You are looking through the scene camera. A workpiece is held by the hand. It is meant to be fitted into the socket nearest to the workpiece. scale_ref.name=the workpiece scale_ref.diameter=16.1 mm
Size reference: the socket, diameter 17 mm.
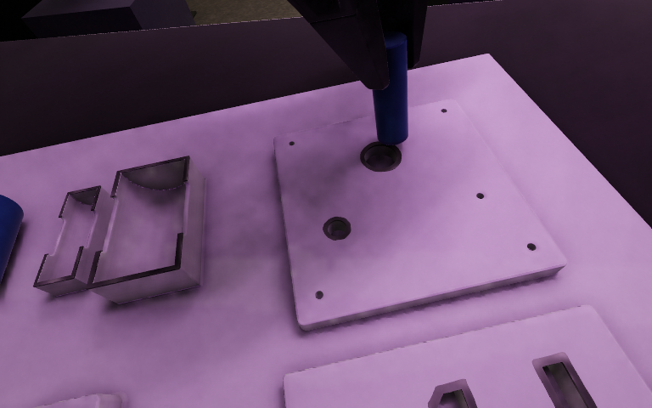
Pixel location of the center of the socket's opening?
(380, 156)

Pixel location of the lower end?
(392, 136)

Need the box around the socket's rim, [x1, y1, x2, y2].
[364, 144, 396, 168]

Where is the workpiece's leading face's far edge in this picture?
(393, 126)

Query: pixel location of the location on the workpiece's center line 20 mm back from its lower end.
(390, 102)

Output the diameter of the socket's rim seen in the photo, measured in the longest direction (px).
33

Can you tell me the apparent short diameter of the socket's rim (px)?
23

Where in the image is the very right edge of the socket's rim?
(397, 156)

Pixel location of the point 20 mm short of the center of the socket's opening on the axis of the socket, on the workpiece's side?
(382, 127)

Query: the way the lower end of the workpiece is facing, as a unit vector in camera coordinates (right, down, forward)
[0.21, 0.65, 0.73]

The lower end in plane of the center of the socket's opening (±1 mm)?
no

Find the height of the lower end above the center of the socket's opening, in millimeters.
7

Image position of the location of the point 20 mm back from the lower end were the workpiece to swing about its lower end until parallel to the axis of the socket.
(395, 105)

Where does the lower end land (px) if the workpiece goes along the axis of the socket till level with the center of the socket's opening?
(391, 145)

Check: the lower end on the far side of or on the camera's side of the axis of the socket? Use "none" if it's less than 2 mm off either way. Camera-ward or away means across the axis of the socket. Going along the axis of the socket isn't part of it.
far side

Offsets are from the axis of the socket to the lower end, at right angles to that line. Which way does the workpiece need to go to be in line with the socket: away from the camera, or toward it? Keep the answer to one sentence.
It needs to go toward the camera.

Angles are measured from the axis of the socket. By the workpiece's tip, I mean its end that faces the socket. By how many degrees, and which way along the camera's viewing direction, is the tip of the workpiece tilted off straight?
5.6° toward the camera

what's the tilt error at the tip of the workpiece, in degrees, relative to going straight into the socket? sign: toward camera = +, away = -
+5.6°

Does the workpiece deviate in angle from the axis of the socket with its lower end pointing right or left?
right

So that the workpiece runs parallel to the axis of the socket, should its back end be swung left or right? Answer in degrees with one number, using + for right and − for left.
+7.0
